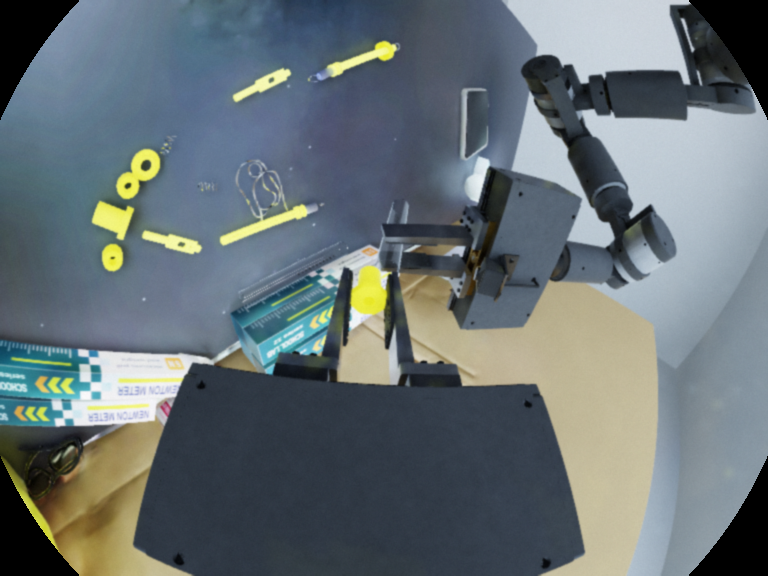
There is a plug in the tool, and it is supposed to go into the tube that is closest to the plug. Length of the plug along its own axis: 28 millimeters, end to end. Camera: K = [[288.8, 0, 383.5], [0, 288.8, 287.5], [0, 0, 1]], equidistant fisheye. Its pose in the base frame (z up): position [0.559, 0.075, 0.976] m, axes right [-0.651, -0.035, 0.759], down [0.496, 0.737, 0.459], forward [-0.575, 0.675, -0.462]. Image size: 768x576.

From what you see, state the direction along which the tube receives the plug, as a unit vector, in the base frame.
[-0.83, 0.12, -0.55]

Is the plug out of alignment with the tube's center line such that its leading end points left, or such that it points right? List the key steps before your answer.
Leading end at (369, 274)
20 mm back along its center line: (369, 292)
If it were straight, that would be at (364, 291)
The difference has a component of 4.6 px right
At about 1.53 px/mm, that's 4.6 / 1.53 = 3.0 mm
Its back end leans asin(3.0 / 20) = 9° that way, so its leading end points left
Final answer: left

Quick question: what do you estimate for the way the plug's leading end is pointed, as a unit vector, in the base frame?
[-0.75, 0.05, -0.66]

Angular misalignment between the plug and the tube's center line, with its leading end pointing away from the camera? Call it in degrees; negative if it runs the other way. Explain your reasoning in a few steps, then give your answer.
If it were straight, the plug would be seen about 34° from end-on
It's seen about 37° from end-on
Its back end leans 37 - 34 = 3° farther from the camera, so its leading end points closer to the camera
Final answer: -3
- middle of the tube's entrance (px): (386, 270)
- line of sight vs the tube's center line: 33°
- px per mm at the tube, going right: 1.4
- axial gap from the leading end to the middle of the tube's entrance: 9.4 mm
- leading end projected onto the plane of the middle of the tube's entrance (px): (371, 267)
